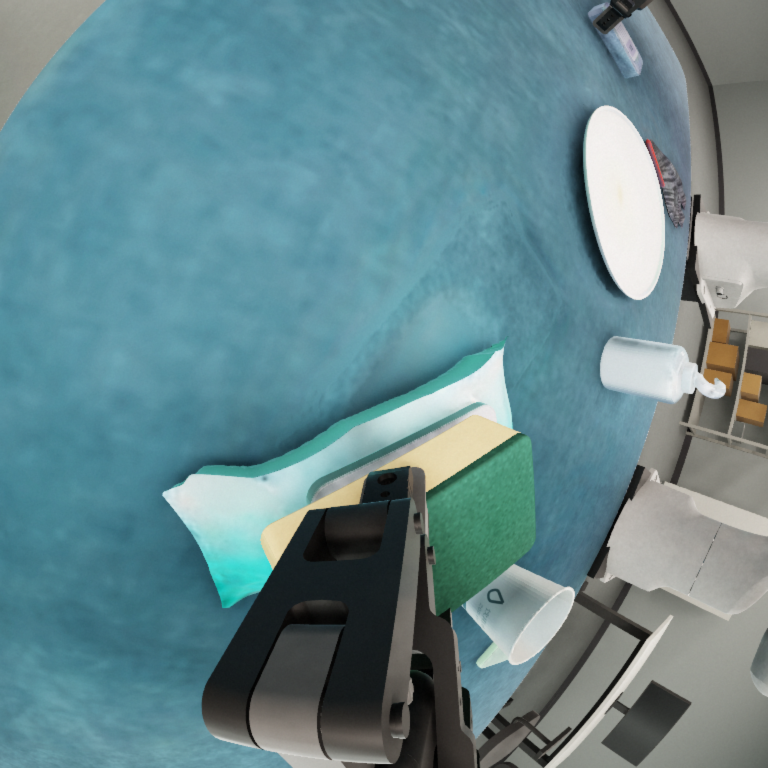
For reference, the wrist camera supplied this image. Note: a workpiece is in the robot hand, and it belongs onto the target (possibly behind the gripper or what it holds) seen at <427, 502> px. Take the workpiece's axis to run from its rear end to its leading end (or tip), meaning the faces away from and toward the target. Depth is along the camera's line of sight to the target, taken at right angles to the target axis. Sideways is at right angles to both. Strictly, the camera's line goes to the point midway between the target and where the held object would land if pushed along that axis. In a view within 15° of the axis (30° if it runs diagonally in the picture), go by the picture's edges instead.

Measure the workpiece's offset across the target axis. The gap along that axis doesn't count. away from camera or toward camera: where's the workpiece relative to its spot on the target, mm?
toward camera, 16.5 mm

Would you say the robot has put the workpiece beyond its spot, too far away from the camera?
No

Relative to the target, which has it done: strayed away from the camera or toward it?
toward

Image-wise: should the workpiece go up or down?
Up

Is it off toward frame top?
No

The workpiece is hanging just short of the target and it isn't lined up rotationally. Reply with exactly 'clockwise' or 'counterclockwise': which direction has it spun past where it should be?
counterclockwise
